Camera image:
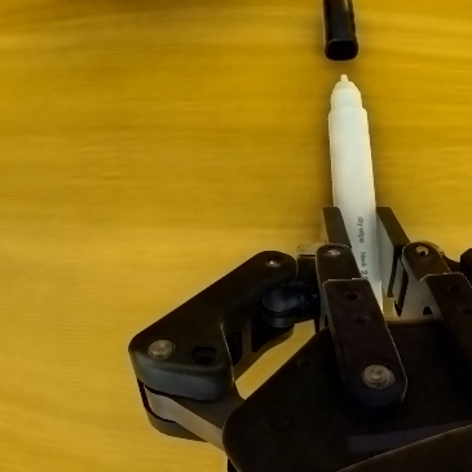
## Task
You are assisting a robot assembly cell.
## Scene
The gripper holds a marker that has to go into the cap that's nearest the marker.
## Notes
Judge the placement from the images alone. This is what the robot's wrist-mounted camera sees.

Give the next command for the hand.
It's lined up and straight, so push it straight in.
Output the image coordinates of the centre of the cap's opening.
(341, 50)
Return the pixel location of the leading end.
(343, 75)
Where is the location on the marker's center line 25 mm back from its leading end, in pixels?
(347, 116)
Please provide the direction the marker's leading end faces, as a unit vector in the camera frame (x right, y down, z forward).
[-0.02, -0.90, 0.43]
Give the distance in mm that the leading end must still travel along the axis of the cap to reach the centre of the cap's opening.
15.6 mm
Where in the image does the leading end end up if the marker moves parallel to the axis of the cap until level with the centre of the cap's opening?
(341, 52)
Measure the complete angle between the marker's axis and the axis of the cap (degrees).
1.1
